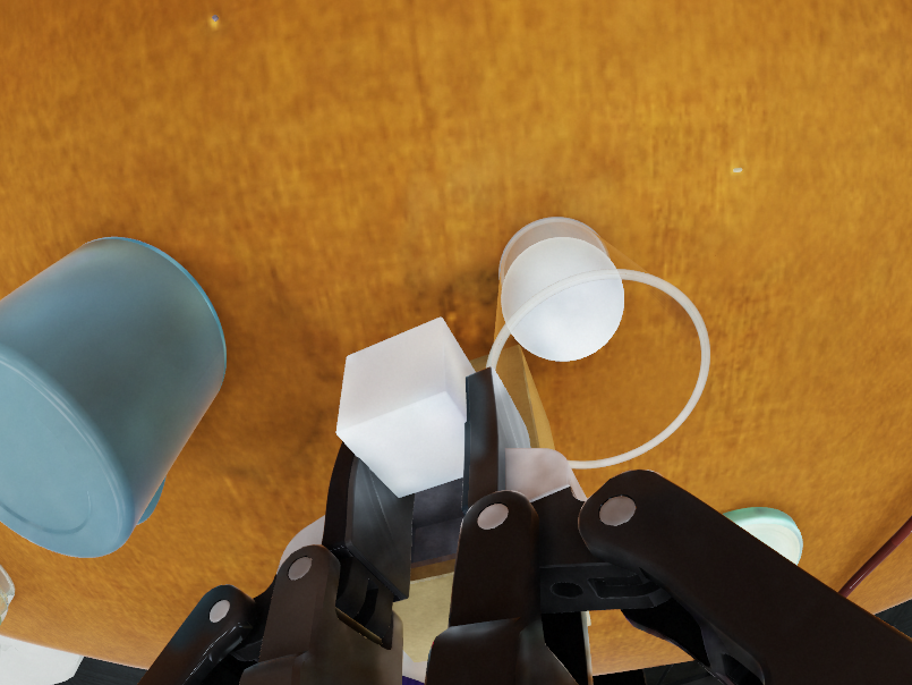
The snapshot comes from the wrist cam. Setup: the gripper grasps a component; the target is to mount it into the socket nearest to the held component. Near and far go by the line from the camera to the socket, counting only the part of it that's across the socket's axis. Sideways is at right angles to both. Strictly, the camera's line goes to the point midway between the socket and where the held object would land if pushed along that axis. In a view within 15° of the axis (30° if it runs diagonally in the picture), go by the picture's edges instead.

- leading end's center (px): [442, 442]
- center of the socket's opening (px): [437, 519]
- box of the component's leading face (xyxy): [395, 388, 497, 500]
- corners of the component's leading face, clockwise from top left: [397, 422], [486, 388], [497, 466], [395, 500]
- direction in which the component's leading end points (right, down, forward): [0.43, 0.74, 0.52]
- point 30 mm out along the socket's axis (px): [387, 435]
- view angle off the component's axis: 47 degrees
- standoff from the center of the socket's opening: 23.8 mm
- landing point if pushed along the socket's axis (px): [477, 509]
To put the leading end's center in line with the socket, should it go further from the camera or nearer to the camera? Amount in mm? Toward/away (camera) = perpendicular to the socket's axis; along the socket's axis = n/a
4.1 mm further
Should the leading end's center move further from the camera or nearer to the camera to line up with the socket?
further
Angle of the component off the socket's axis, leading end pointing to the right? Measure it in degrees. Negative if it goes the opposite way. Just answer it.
7
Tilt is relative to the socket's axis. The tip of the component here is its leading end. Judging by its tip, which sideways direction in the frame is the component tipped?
Right
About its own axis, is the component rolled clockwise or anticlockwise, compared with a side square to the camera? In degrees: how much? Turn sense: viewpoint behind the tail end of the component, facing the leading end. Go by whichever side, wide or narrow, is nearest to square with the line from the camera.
24 degrees clockwise
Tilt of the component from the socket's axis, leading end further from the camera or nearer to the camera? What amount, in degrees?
7 degrees further
